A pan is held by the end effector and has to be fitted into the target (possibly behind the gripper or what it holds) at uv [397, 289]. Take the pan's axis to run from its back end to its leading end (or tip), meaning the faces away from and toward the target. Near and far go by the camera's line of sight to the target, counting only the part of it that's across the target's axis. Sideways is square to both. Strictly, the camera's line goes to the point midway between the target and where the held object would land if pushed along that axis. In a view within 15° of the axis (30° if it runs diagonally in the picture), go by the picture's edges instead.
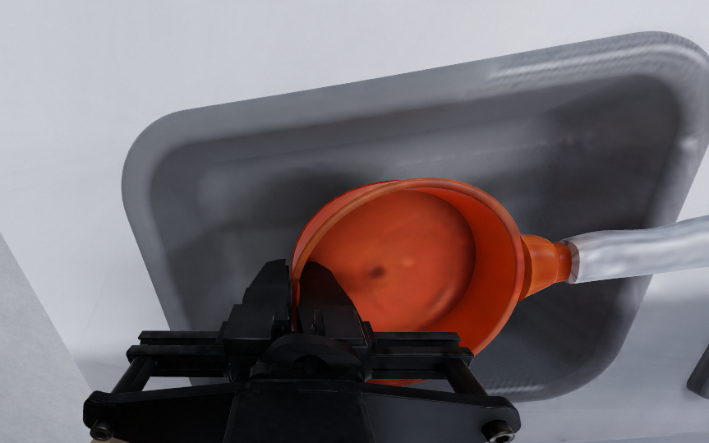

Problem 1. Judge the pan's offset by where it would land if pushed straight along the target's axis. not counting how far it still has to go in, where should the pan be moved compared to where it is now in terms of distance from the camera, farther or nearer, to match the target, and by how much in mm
farther, 12.3 mm
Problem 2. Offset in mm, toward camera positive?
12.3 mm
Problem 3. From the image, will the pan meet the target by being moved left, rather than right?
No
